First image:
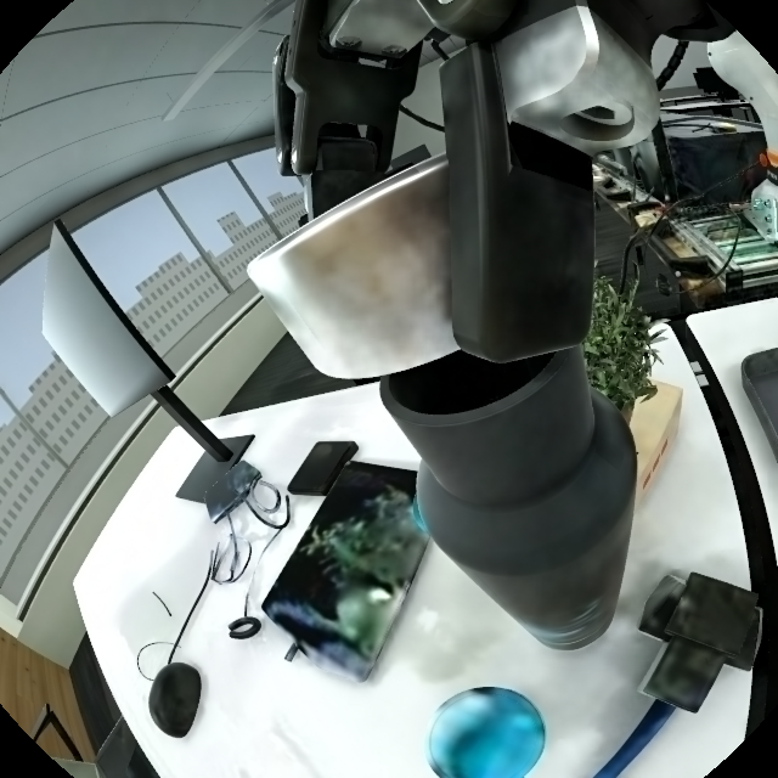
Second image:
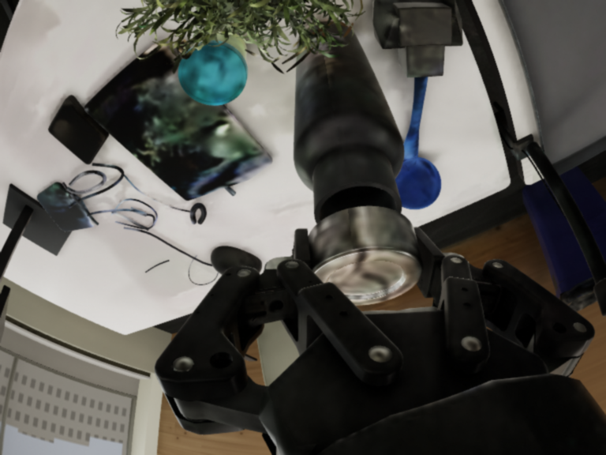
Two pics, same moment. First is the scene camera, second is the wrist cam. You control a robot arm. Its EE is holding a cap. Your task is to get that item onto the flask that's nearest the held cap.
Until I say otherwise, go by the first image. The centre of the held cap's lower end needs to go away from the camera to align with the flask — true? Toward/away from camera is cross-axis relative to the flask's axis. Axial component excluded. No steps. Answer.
Yes
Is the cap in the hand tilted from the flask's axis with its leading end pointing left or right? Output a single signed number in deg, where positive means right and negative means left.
-1
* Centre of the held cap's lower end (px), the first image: (430, 287)
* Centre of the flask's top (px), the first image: (470, 344)
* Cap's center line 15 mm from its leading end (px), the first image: (396, 222)
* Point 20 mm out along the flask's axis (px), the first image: (433, 267)
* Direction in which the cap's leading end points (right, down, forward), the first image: [0.47, 0.72, 0.51]
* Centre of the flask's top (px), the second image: (358, 214)
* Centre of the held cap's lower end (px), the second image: (360, 242)
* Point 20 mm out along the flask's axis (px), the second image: (363, 244)
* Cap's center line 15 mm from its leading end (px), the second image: (364, 267)
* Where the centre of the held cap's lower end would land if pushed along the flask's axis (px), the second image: (357, 217)
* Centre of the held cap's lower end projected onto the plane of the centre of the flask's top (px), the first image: (462, 350)
